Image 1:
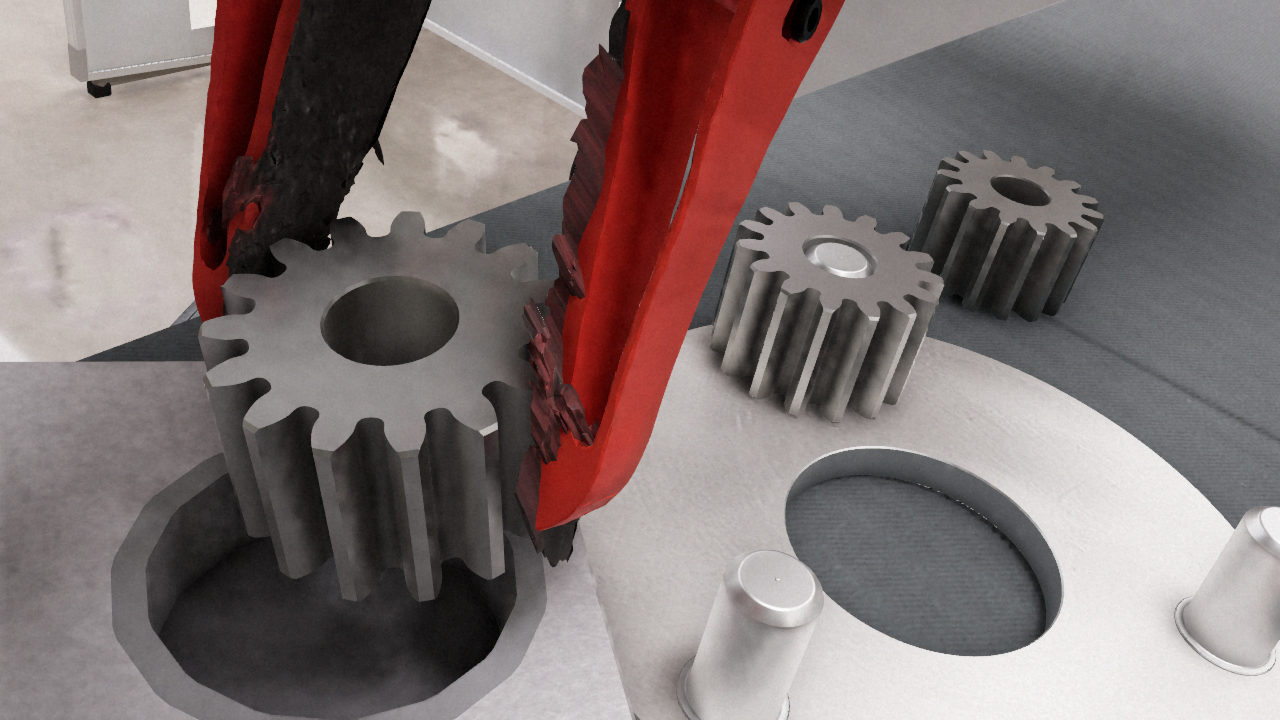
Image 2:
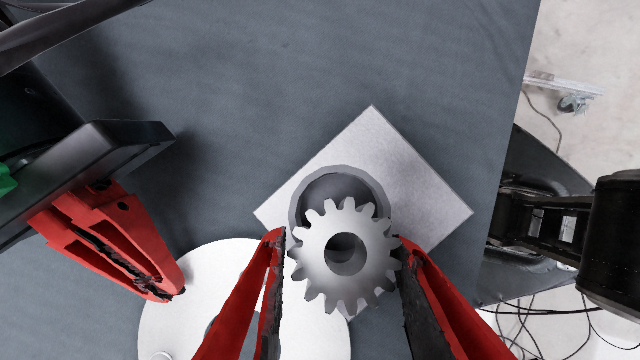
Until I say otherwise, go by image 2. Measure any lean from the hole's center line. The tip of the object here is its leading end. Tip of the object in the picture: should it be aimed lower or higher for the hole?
higher
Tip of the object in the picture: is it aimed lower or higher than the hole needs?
lower
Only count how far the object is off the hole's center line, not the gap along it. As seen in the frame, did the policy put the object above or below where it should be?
Below
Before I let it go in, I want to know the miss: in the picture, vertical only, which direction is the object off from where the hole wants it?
Down
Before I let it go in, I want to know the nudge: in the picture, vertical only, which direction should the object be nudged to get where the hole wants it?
Up
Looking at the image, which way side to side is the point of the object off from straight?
Left
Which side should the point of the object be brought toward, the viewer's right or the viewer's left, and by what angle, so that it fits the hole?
The viewer's right, 4°
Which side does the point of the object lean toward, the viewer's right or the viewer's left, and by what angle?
The viewer's left, 4°
